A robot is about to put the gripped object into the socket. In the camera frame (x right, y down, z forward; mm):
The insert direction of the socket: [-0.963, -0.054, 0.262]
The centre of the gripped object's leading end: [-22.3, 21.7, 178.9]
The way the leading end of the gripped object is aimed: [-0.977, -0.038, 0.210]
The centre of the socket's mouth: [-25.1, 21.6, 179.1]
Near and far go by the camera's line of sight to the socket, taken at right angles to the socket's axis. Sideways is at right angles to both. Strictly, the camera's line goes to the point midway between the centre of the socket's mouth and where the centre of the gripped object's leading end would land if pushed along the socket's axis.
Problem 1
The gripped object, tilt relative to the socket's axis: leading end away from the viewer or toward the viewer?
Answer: Toward
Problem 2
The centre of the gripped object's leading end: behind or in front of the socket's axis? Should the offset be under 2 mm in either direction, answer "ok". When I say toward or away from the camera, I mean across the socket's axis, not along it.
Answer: ok
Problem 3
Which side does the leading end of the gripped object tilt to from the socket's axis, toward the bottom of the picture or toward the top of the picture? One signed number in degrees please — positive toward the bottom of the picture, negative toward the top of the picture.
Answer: 1
